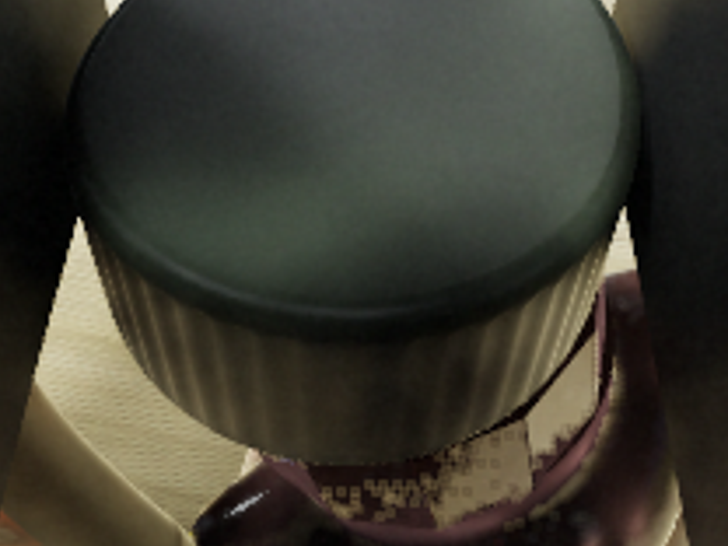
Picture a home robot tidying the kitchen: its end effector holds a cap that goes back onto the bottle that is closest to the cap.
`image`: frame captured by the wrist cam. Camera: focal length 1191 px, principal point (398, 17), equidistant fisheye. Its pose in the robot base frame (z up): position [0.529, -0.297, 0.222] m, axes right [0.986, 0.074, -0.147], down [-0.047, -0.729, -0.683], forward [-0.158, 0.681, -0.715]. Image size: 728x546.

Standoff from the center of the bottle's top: 5.4 mm

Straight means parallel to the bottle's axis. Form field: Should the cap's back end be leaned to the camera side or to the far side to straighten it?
The back end should be leaned 5° to the far side.
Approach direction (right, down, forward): [0.15, 0.68, 0.72]

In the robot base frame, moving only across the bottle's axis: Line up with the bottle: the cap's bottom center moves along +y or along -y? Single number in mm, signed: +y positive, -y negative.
0.2

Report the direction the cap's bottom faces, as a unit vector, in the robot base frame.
[-0.16, 0.03, -0.99]

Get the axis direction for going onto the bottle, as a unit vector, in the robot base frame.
[0.00, 0.00, -1.00]

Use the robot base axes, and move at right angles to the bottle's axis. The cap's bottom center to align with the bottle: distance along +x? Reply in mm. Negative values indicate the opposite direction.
2.2
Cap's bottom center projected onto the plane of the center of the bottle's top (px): (365, 270)

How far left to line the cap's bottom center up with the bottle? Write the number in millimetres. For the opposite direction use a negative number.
-2.1

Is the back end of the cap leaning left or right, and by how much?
Right, 8°

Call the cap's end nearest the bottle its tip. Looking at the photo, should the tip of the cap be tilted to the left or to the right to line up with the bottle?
To the right.
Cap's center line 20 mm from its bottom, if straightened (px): (298, 63)
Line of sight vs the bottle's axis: 33°
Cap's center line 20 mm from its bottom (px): (347, 72)
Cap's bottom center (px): (353, 233)
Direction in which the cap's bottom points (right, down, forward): [-0.01, 0.66, 0.75]
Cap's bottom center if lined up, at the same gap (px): (381, 231)
